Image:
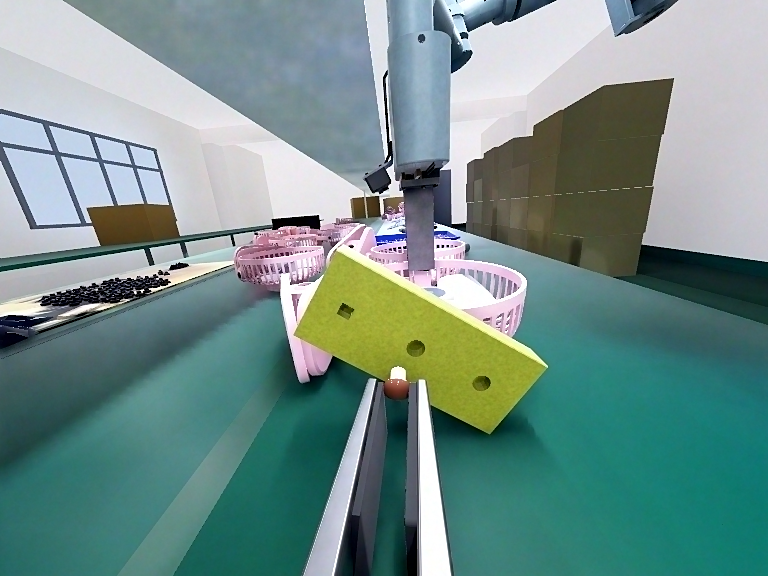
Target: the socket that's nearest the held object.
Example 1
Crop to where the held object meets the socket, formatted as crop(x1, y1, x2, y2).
crop(340, 300, 440, 400)
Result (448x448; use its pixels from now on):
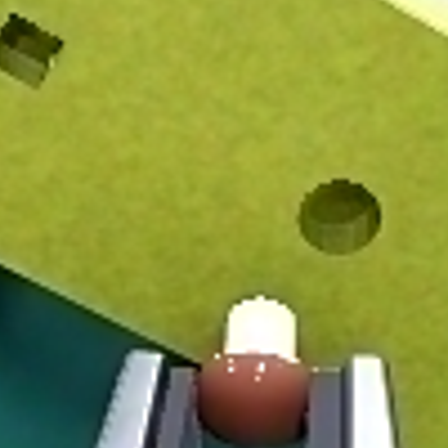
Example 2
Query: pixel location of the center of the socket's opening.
[339, 218]
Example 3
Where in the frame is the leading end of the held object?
[261, 323]
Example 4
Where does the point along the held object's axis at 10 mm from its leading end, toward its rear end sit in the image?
[256, 405]
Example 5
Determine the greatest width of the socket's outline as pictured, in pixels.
84 px
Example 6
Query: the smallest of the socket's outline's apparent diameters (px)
74 px
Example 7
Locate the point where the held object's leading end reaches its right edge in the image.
[295, 322]
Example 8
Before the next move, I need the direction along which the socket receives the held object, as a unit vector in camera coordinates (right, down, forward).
[0.03, -0.28, 0.96]
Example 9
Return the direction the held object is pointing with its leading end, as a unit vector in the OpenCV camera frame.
[0.10, -0.50, 0.86]
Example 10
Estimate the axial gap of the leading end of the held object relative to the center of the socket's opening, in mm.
24 mm
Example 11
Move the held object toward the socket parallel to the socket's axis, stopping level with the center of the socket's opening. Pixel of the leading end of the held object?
[257, 208]
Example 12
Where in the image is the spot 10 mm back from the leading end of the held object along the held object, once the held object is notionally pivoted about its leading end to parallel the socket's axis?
[263, 385]
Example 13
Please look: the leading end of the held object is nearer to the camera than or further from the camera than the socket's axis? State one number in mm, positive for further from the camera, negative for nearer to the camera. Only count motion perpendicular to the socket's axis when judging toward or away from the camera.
-2
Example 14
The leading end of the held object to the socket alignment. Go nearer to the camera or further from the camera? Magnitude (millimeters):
Further, 2 mm
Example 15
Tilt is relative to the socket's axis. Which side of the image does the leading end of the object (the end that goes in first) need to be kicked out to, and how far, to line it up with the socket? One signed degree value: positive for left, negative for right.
5°
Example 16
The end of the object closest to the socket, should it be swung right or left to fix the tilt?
It should be swung left.
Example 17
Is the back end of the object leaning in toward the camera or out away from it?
away
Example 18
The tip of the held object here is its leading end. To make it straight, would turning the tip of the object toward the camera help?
No
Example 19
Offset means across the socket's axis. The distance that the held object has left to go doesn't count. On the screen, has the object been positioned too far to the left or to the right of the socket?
It has been positioned too far to the left.
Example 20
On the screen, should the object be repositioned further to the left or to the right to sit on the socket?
It should be repositioned further to the right.
